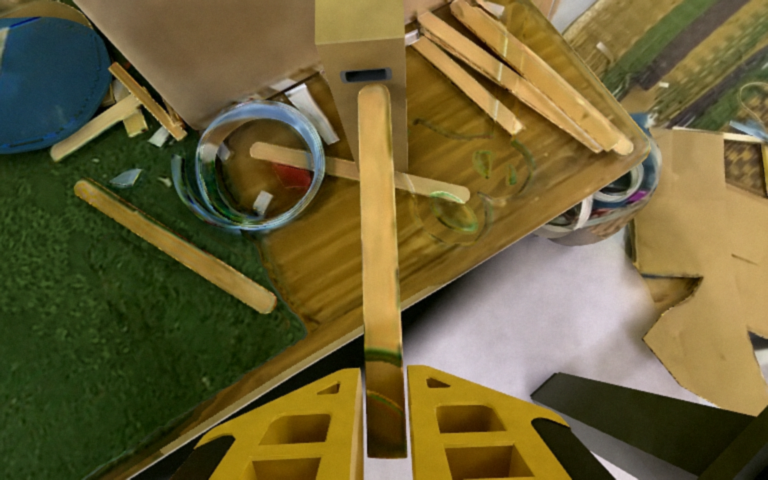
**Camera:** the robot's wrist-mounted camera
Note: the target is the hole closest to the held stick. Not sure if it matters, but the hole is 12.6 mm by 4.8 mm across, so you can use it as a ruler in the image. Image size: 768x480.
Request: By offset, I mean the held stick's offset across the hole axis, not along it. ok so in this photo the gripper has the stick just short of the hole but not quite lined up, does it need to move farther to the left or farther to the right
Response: farther to the left
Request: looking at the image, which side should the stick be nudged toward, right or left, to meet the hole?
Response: left
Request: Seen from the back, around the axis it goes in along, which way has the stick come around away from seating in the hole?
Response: Counterclockwise
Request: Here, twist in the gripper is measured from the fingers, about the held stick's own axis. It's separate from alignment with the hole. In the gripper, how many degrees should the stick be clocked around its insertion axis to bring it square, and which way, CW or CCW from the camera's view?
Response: 9° CW
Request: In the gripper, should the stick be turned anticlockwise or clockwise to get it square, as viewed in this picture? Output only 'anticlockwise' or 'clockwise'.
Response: clockwise
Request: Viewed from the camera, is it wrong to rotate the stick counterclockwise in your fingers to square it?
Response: Yes
